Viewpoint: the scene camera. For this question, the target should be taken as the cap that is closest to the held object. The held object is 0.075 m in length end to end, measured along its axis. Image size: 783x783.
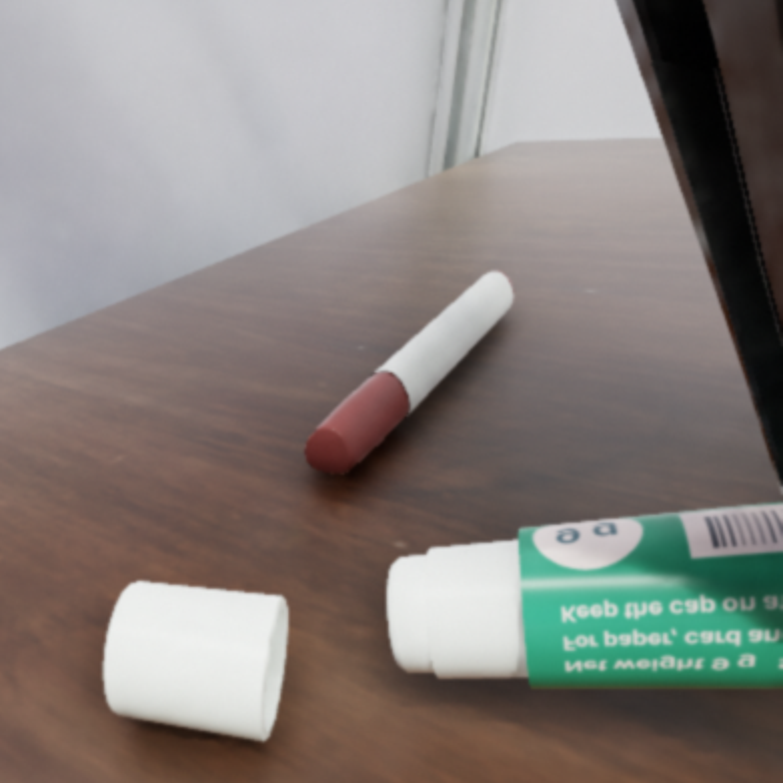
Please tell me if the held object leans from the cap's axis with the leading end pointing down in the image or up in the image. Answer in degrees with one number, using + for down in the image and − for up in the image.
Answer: 9

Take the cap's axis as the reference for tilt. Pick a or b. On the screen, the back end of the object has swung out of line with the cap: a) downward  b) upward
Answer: b

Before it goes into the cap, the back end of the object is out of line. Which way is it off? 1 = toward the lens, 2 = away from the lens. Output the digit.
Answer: 1

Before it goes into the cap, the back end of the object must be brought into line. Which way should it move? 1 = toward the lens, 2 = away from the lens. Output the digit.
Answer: 2

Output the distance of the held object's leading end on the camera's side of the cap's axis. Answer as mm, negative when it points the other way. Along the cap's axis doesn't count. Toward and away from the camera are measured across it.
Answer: -1

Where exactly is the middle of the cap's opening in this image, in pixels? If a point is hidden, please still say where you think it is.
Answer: (276, 668)

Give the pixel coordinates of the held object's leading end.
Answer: (398, 614)

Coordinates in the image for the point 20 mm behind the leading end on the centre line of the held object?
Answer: (578, 605)

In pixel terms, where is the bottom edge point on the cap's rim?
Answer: (268, 731)

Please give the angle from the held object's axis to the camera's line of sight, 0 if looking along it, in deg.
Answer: 80

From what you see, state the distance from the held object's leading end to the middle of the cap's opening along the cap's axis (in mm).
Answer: 14

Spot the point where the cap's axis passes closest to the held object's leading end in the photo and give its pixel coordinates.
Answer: (390, 685)

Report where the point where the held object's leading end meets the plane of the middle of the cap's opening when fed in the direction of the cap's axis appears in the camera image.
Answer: (285, 602)

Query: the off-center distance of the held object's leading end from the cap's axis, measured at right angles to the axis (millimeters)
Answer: 9
